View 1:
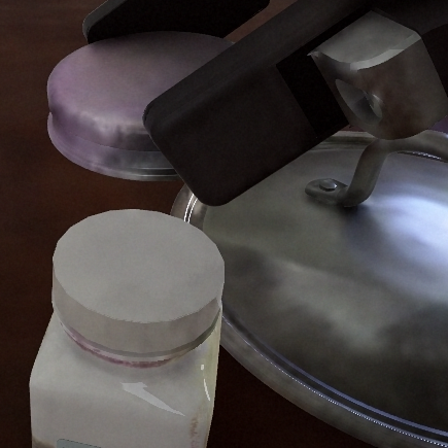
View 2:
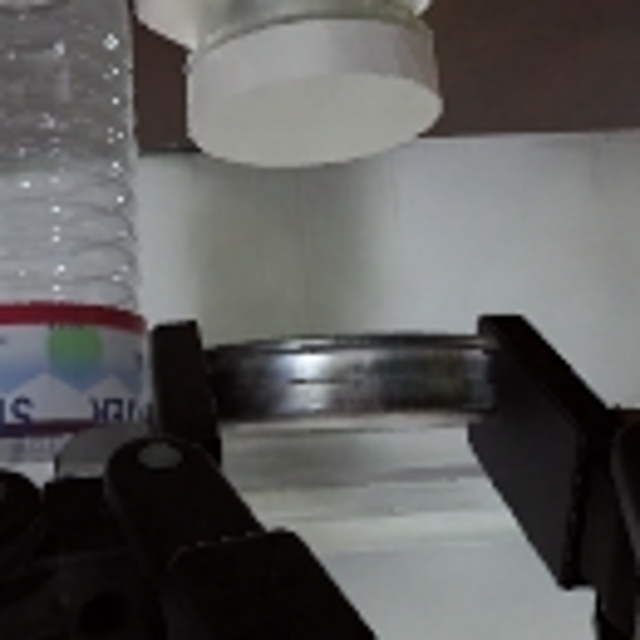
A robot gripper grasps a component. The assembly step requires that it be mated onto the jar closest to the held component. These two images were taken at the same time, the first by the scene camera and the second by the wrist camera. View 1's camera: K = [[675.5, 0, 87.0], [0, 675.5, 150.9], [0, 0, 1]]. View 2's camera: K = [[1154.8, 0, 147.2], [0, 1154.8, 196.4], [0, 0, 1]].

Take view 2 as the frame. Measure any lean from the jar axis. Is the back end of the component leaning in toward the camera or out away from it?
away
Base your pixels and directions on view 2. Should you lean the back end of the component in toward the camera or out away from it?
toward
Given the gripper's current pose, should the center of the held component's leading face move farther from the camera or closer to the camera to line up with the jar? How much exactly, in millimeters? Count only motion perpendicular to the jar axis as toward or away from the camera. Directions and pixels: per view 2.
Farther, 2.0 mm
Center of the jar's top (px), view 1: (138, 259)
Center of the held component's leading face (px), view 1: (158, 120)
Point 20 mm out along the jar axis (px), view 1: (144, 186)
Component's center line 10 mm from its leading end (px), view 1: (157, 74)
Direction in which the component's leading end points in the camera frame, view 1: [0.07, 0.86, 0.51]
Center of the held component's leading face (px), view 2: (339, 348)
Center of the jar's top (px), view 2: (314, 124)
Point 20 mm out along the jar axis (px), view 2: (327, 248)
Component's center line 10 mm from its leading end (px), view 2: (343, 418)
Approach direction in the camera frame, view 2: [-0.05, -0.95, 0.31]
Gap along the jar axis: 35.4 mm
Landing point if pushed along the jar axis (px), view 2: (314, 120)
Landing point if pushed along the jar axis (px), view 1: (146, 257)
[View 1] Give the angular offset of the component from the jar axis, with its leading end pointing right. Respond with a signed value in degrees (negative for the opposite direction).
+6
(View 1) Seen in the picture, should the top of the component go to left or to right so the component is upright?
right
